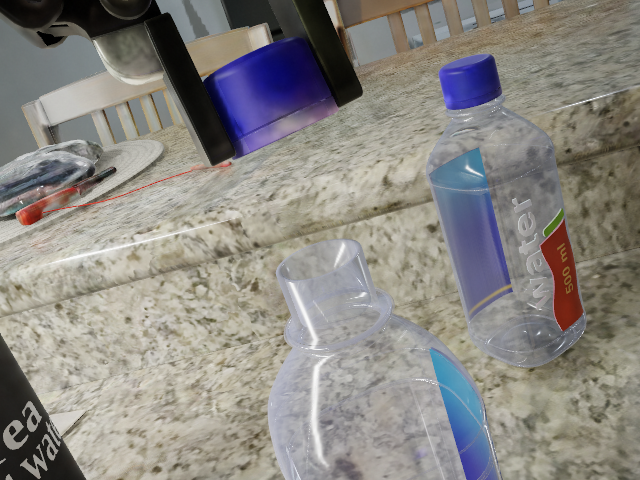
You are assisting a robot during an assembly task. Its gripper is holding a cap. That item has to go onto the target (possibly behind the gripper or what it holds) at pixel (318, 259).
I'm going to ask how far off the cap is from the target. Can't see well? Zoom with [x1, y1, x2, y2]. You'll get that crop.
[140, 10, 460, 330]
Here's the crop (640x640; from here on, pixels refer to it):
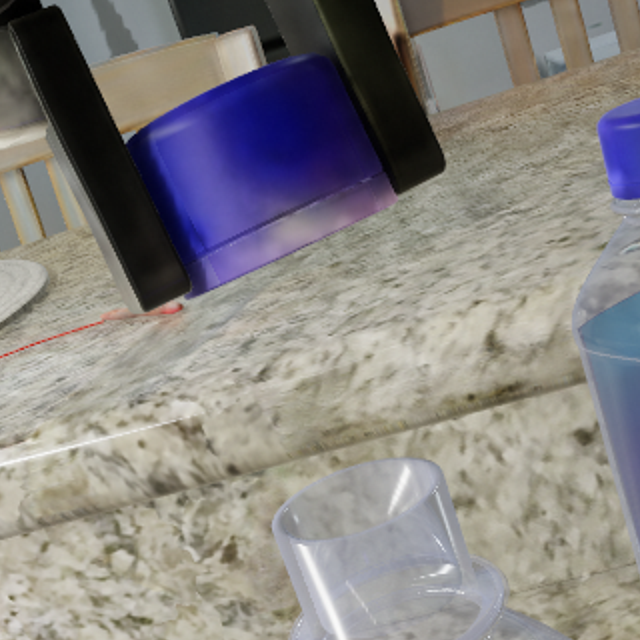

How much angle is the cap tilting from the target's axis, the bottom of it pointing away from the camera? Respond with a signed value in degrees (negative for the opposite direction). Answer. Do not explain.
-11

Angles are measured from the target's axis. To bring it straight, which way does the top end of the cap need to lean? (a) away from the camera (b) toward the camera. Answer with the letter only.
b

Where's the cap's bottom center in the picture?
(292, 251)

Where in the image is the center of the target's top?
(356, 498)

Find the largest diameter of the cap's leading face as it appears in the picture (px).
235 px

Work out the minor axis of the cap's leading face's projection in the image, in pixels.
4 px

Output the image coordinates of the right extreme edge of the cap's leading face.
(399, 200)

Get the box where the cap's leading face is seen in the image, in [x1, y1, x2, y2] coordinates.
[186, 200, 399, 301]

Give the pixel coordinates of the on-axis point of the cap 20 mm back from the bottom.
(225, 107)

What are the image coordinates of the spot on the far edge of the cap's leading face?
(292, 249)

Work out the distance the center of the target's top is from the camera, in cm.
18.1 cm

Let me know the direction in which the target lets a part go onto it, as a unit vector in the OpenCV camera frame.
[0.31, 0.88, 0.36]

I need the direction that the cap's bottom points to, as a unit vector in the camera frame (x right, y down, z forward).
[0.42, 0.89, 0.18]

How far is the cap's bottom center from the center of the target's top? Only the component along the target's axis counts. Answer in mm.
36 mm

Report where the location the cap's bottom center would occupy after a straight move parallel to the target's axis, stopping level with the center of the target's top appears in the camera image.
(374, 487)

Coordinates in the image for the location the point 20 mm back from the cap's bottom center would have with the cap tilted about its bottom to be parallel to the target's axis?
(240, 101)
